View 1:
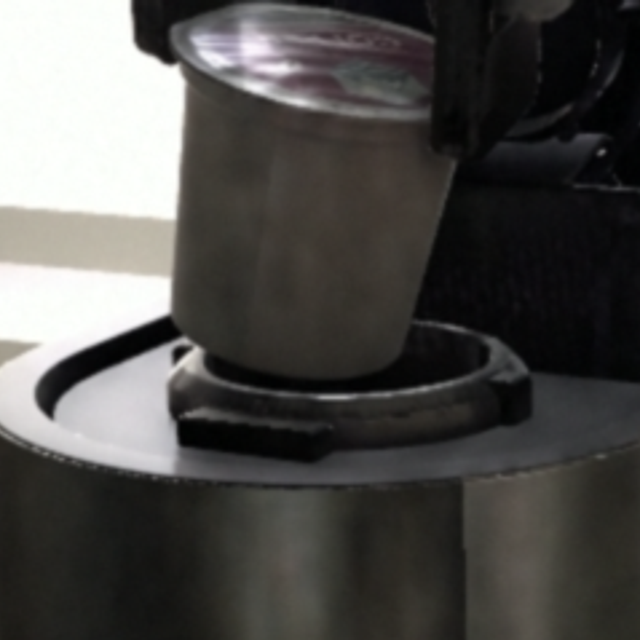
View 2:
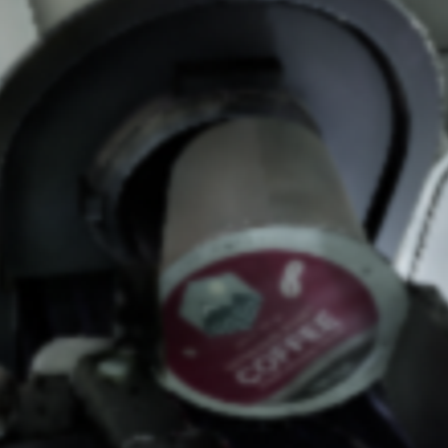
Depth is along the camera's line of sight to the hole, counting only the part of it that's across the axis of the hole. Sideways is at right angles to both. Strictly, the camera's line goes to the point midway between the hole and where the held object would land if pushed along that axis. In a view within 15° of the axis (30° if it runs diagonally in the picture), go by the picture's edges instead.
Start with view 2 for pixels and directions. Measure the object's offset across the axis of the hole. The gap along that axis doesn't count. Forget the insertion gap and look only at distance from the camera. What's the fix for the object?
Move it away from the camera.
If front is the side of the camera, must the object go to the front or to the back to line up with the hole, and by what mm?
To the back, 4.6 mm.
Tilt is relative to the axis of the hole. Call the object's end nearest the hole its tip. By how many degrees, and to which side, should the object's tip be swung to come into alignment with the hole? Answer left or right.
11 degrees, left
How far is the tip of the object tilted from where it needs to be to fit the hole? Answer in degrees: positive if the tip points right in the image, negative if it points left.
+11°
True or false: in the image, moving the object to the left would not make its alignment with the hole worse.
True
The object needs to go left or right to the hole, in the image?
Left
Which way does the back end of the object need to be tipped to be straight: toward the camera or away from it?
The back end needs to be tipped away from the camera.
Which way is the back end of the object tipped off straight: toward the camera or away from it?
The back end is tipped toward the camera.
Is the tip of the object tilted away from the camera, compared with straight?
Yes
